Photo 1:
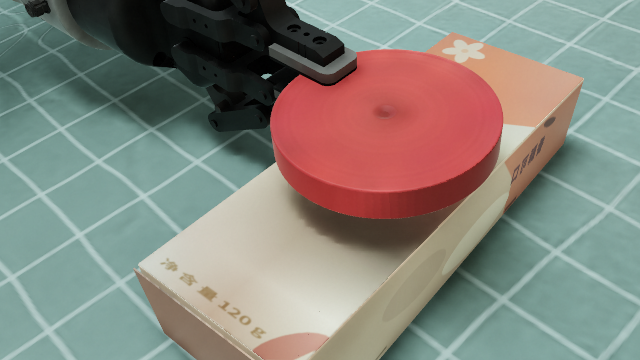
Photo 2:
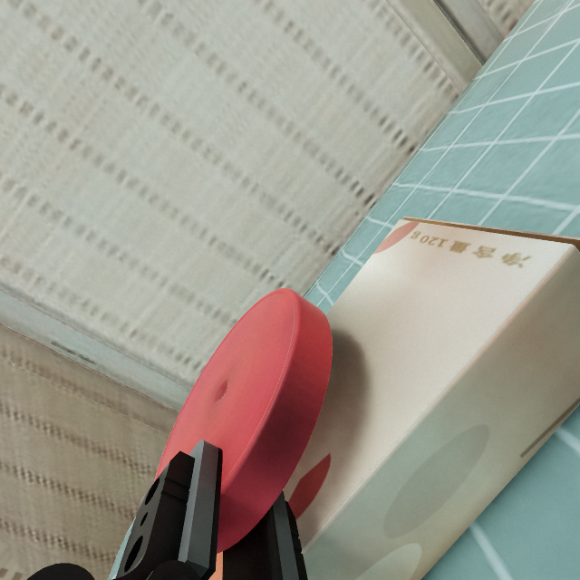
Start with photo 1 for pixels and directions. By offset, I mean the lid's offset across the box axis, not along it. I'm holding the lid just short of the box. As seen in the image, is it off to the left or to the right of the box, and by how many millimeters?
To the left, 0.7 mm
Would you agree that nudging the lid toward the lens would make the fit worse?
Yes
